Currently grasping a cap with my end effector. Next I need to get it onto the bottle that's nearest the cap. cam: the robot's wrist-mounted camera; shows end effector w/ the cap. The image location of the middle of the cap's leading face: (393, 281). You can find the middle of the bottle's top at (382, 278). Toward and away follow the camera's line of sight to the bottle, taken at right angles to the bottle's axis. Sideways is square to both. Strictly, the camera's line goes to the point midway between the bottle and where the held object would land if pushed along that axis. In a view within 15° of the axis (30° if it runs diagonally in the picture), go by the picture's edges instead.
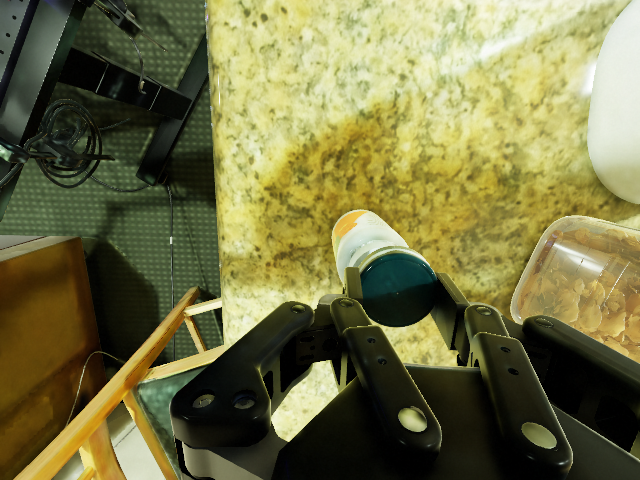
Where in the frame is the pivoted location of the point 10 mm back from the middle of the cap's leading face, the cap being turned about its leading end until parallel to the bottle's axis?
(397, 288)
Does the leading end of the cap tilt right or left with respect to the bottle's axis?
right
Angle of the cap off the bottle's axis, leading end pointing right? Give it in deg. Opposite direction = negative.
5
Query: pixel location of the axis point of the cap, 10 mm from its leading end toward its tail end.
(396, 289)
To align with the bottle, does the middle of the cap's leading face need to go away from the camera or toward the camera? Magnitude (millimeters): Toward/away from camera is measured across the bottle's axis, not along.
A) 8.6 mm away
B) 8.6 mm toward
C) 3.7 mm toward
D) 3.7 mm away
D
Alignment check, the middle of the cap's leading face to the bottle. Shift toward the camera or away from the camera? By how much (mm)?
away, 3.7 mm
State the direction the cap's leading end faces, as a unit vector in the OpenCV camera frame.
[0.08, -0.29, 0.95]
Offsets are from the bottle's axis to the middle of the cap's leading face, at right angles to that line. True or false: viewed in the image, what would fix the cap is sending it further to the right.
False
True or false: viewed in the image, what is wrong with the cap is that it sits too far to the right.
True
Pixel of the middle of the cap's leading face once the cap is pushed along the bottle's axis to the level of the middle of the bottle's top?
(386, 269)
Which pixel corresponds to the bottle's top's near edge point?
(367, 251)
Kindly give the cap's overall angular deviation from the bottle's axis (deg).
5 deg
